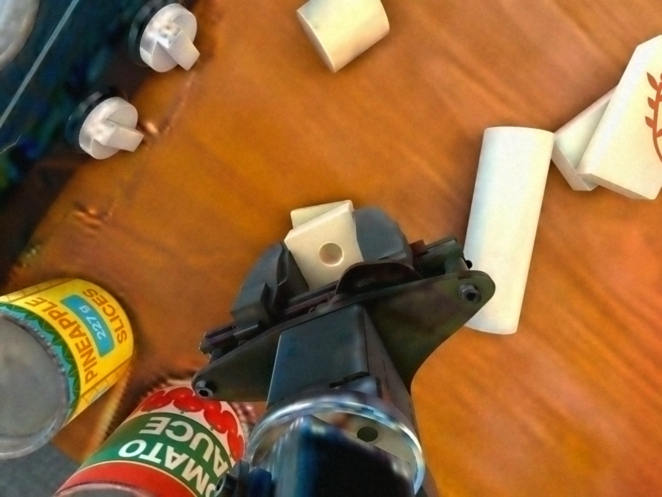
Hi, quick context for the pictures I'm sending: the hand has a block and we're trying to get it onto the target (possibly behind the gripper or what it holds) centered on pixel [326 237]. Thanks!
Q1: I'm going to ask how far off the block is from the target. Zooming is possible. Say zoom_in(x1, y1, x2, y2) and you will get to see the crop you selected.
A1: zoom_in(250, 220, 430, 400)
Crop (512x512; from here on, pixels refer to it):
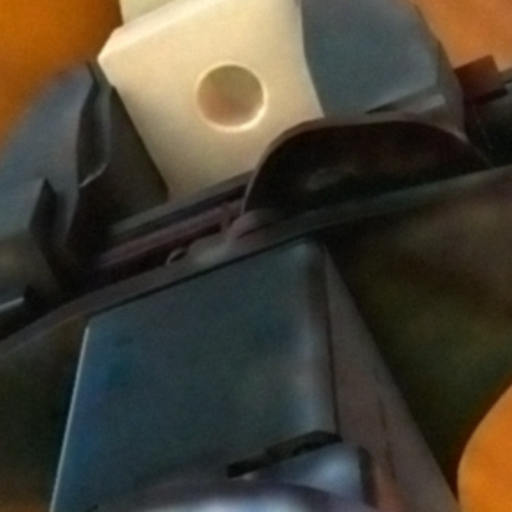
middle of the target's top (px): [217, 49]
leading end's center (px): [239, 69]
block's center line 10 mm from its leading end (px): [234, 89]
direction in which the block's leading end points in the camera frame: [0.08, -0.32, 0.94]
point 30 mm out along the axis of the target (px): [208, 74]
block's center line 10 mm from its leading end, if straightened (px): [237, 78]
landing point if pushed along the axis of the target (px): [240, 63]
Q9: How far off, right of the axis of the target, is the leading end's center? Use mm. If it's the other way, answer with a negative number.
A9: 3.7
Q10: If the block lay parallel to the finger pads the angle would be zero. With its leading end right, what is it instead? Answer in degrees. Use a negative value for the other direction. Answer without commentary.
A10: 0
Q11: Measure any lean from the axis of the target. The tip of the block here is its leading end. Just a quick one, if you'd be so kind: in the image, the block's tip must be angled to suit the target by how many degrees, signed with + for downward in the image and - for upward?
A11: +10°
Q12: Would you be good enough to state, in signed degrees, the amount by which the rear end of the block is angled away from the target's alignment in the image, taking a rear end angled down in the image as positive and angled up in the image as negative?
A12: +10°
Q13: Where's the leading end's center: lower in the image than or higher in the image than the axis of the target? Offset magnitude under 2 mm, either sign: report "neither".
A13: lower
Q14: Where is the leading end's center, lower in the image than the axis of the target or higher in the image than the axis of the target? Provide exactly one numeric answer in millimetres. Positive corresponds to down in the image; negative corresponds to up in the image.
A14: 2.4
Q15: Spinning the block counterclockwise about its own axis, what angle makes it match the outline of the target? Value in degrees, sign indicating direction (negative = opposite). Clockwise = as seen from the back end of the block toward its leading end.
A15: -17
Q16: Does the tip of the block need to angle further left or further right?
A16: Further left
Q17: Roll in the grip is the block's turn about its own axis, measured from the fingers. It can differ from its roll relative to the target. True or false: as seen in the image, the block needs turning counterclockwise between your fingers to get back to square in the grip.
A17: False
